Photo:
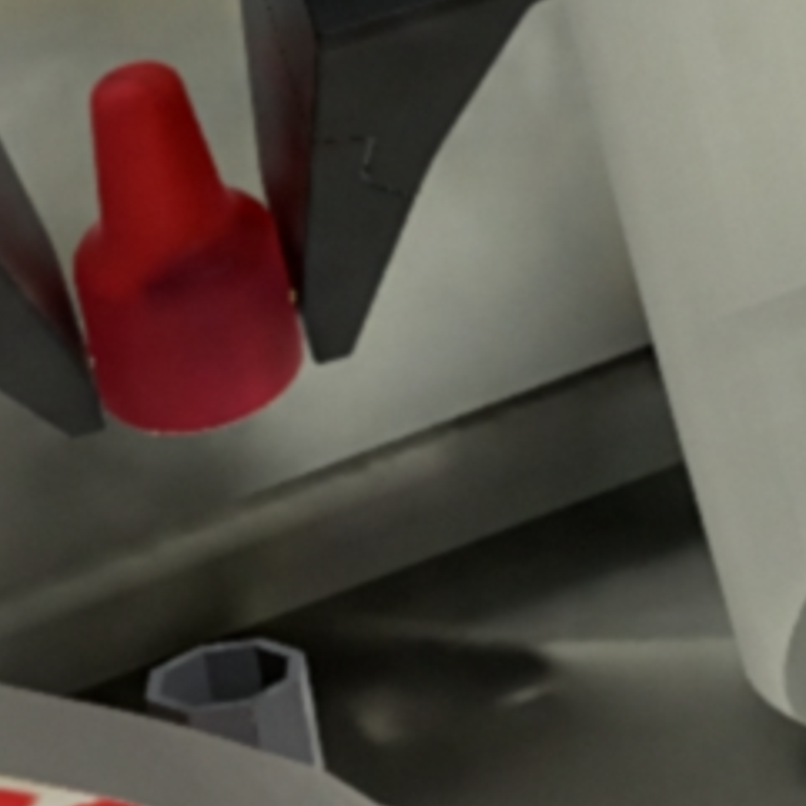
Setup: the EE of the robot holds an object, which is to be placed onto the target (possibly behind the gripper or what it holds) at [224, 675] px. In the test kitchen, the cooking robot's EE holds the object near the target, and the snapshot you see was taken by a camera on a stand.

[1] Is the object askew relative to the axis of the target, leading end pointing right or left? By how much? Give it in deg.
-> Right, 5.0°

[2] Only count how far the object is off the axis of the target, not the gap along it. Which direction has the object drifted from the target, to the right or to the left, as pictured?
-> It has drifted to the right.

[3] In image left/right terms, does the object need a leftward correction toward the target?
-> Yes

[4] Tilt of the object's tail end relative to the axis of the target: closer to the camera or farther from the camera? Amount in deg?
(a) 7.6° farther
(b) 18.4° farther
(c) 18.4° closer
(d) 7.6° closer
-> d

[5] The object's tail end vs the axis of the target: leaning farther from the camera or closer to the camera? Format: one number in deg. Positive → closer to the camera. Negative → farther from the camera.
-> 7.6

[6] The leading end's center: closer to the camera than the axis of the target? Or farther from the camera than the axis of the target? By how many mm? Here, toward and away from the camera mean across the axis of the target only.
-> Closer, 7.1 mm

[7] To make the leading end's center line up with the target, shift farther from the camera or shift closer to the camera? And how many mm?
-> Farther, 7.1 mm

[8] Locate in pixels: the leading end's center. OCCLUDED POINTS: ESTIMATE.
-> (204, 380)

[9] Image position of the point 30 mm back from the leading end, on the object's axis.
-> (129, 113)

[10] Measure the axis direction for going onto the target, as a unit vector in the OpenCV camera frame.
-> [0.18, 0.87, 0.45]

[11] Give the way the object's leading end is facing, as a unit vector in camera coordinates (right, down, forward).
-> [0.26, 0.79, 0.56]

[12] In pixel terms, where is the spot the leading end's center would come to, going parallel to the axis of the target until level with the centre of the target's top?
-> (261, 698)

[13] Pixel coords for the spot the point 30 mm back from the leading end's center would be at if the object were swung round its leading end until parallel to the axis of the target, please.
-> (153, 92)
